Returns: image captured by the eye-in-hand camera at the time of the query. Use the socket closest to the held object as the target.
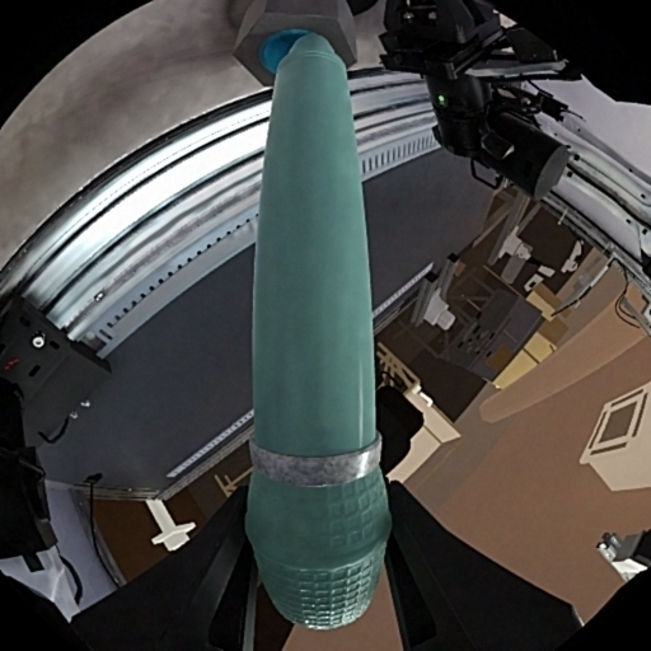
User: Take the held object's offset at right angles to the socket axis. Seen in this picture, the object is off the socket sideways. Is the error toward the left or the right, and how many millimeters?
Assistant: Toward the right, 8 mm

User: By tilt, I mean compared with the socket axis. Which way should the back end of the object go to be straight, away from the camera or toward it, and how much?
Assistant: Away from the camera, 9 degrees.

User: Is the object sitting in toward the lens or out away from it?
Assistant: in

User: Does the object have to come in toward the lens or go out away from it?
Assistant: out
